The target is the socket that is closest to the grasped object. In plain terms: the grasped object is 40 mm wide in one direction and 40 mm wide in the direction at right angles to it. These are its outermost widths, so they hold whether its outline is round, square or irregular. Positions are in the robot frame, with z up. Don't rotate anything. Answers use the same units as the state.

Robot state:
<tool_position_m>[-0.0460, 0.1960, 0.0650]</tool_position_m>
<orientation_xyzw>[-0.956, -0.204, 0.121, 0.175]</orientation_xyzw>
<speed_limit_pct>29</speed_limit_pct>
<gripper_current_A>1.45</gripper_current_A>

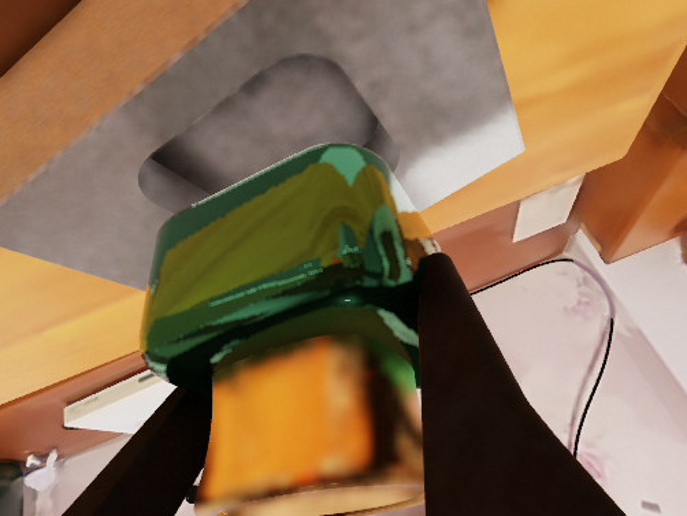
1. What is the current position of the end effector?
[-0.0460, 0.1960, 0.0650]

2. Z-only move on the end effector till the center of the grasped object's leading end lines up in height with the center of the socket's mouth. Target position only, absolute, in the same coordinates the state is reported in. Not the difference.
[-0.0460, 0.1960, 0.0482]
